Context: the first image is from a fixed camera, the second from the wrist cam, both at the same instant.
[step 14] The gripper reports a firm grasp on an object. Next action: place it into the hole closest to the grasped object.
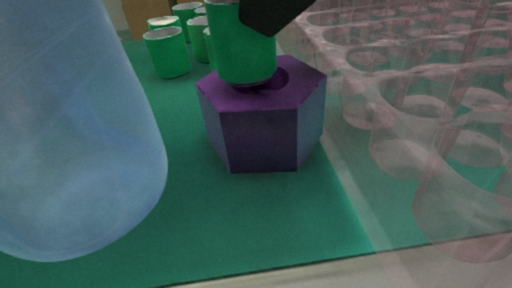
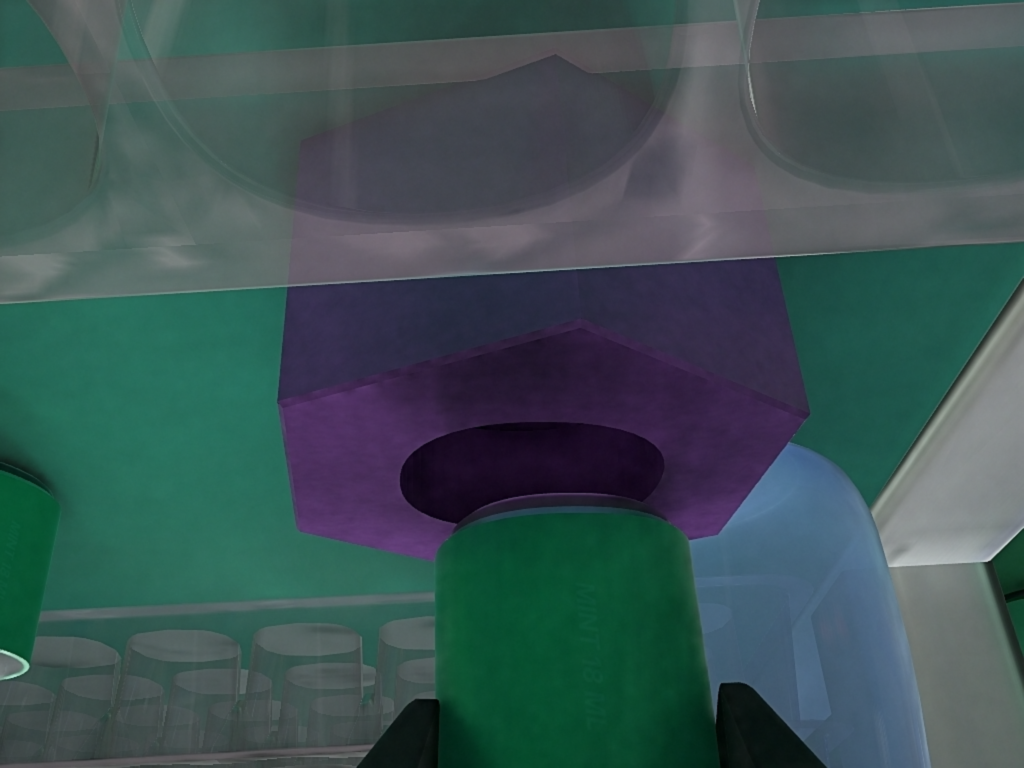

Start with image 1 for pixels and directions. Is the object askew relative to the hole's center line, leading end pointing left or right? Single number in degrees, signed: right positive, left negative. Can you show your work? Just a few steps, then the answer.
Leading end at (248, 75)
20 mm back along its center line: (243, 33)
If it were straight, that would be at (243, 33)
The difference has a component of 0.2 px left
At about 2.28 px/mm, that's 0.2 / 2.28 = 0.1 mm
Its rear end leans asin(0.1 / 20) = 0° that way
Answer: 0
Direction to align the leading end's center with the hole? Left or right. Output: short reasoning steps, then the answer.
Leading end at (248, 75), hole at (259, 78)
Gap along the axis ≈ 3.6 mm
Pushed straight in, it lands at (248, 82)
Its miss has a component of 11.0 px left
Scale that way ≈ 2.02 px/mm
Offset = 11.0 / 2.02 = 5.4 mm
Answer: right
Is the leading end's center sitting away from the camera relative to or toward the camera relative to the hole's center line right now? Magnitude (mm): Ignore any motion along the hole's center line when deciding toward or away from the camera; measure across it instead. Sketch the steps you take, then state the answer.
Image 1: leading end at (248, 75), hole at (259, 78)
Image 2: leading end at (558, 525), hole at (531, 480)
Let g be the gap along the axis, d the offset away from image 1's camera, and s the offset to the right in image 1
s ≈ -5.4 mm
In image 1 it looks 1.7 mm out along the axis: 0.9 g + 0.43 d + 0.01 s = 1.7
In image 2 it looks 3.0 mm across the axis (right is positive): -1.0 d + 0.08 s = 3.0
Solving: g = 3.6 mm, d = -3.4 mm
Answer: toward, 3.4 mm
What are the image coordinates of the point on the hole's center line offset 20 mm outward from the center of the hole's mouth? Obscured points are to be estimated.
(256, 38)
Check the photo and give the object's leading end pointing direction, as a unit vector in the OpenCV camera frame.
[0.09, 0.77, 0.63]
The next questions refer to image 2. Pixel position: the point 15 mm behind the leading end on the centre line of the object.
(567, 645)
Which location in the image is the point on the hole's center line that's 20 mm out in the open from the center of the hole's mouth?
(541, 644)
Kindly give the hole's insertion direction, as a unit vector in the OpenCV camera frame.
[-0.04, -0.86, 0.52]
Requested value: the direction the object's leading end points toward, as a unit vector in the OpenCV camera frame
[-0.04, -0.86, 0.51]
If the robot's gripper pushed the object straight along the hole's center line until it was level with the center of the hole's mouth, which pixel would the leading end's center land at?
(556, 498)
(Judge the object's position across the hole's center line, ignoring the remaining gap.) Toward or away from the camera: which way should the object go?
Toward the camera
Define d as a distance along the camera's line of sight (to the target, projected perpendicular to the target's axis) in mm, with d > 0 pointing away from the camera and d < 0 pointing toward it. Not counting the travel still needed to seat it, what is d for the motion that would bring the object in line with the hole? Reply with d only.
-5.7
